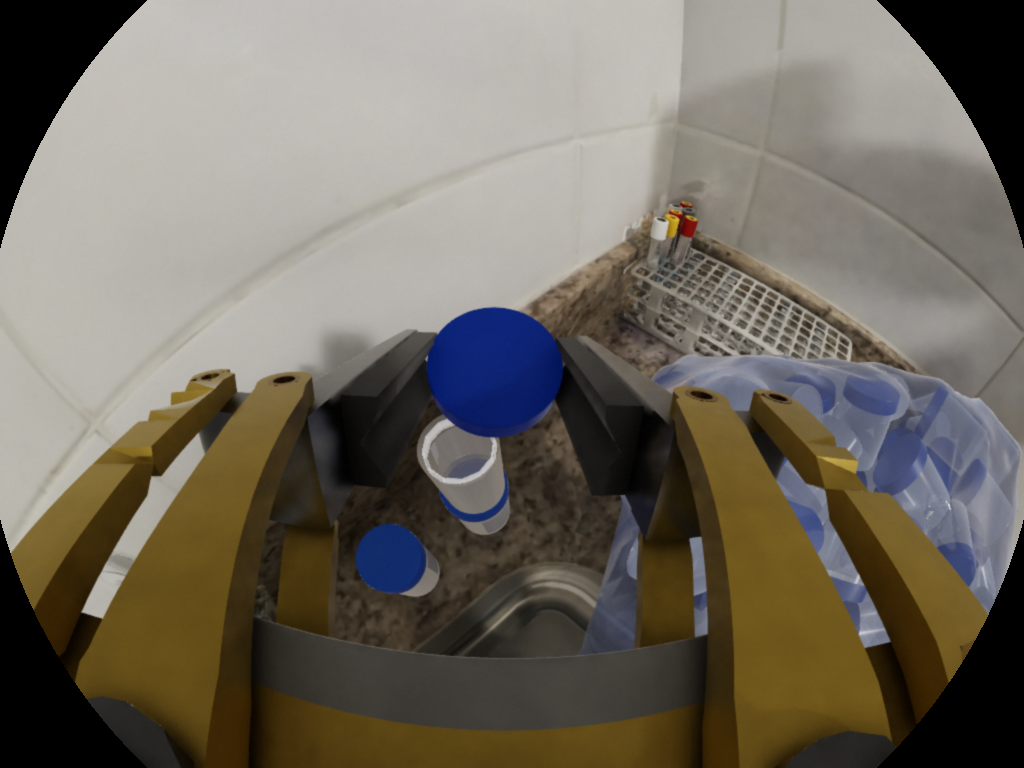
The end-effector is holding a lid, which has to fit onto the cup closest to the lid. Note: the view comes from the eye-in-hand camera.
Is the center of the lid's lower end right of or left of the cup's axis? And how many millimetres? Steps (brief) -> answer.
Lower end at (494, 375), cup at (458, 446)
Gap along the axis ≈ 65.5 mm
Pushed straight on, it lands at (509, 458)
Its miss has a component of 45.4 px right
Scale that way ≈ 1.96 px/mm
Offset = 45.4 / 1.96 = 23.2 mm
Answer: right, 23.2 mm
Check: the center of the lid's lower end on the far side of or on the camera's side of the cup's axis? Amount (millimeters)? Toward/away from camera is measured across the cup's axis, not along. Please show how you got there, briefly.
Lower end at (494, 375), cup at (458, 446)
Gap along the axis ≈ 65.5 mm
Pushed straight on, it lands at (509, 458)
Its miss has a component of 26.6 px towards the camera
Scale that way ≈ 1.71 px/mm
Offset = 26.6 / 1.71 = 15.6 mm
Answer: camera's side, 15.6 mm
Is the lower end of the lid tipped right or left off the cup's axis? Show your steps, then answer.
Lower end at (494, 375)
10 mm back along its center line: (495, 361)
If it were straight, that would be at (491, 356)
The difference has a component of 2.0 px right
At about 3.01 px/mm, that's 2.0 / 3.01 = 0.7 mm
Its top leans asin(0.7 / 10) = 4° that way, so its lower end points left
Answer: left
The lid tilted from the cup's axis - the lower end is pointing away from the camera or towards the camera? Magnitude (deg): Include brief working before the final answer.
Lower end at (494, 375)
10 mm back along its center line: (495, 361)
If it were straight, that would be at (491, 356)
The difference has a component of 5.8 px towards the camera
At about 2.24 px/mm, that's 5.8 / 2.24 = 2.6 mm
Its top leans asin(2.6 / 10) = 15° that way, so its lower end points away from the camera
Answer: away, 15°
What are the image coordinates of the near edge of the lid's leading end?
(513, 435)
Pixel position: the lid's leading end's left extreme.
(431, 391)
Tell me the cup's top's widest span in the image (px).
75 px
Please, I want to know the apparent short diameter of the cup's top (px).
64 px
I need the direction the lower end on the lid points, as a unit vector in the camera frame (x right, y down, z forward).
[-0.07, 0.43, 0.90]
